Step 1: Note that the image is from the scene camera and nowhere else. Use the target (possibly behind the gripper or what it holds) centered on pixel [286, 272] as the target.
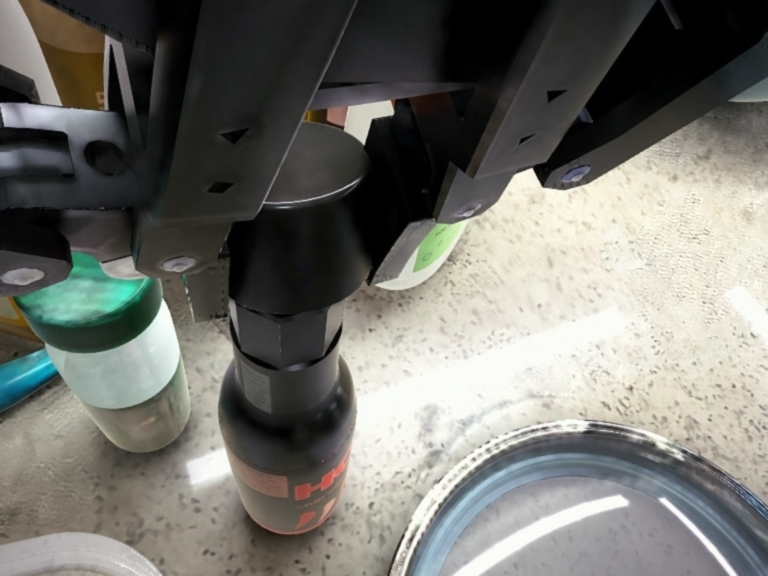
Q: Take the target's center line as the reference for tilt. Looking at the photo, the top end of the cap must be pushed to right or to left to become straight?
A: right
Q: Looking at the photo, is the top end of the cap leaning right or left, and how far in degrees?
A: Left, 4°
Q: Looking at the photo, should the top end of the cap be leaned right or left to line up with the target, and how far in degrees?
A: Right, 4°
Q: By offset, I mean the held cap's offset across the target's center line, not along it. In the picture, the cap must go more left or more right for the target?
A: More left
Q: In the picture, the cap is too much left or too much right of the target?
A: Too much right
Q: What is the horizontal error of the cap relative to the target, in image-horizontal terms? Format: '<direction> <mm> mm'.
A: right 2 mm
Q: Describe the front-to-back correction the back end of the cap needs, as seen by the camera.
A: Leaning toward the camera
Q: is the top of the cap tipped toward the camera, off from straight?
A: no
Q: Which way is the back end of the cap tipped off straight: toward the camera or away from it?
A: The back end is tipped away from the camera.
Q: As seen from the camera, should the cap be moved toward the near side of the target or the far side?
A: far
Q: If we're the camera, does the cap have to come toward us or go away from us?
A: away from us
